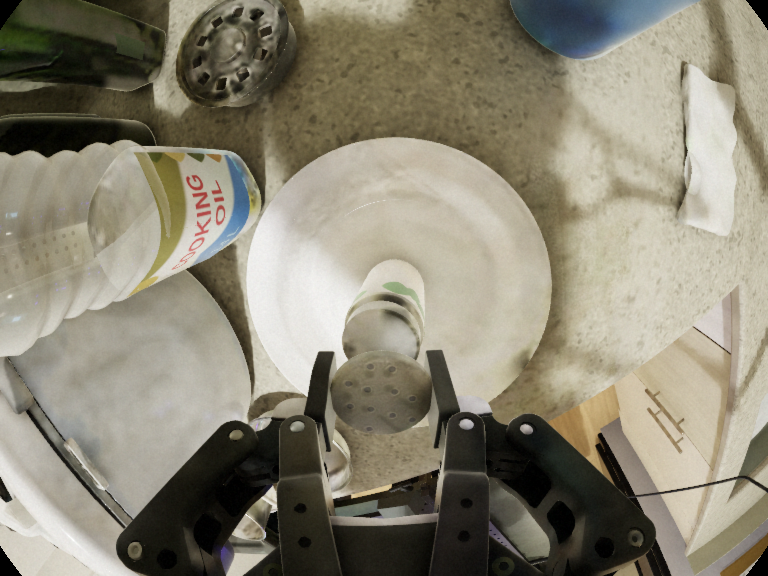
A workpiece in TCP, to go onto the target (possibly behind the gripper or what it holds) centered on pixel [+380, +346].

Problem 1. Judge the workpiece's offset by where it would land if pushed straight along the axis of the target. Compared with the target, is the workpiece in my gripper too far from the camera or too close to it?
It's too close to the camera.
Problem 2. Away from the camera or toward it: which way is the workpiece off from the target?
toward
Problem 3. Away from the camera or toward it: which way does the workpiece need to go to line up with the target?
away
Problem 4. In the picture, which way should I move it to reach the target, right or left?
left
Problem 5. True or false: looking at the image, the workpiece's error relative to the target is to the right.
True
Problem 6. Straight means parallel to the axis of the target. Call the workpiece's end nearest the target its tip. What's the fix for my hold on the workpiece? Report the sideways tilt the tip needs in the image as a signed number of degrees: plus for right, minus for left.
7°
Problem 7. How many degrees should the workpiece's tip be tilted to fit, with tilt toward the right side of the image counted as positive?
7°
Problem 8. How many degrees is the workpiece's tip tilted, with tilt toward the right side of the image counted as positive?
-7°
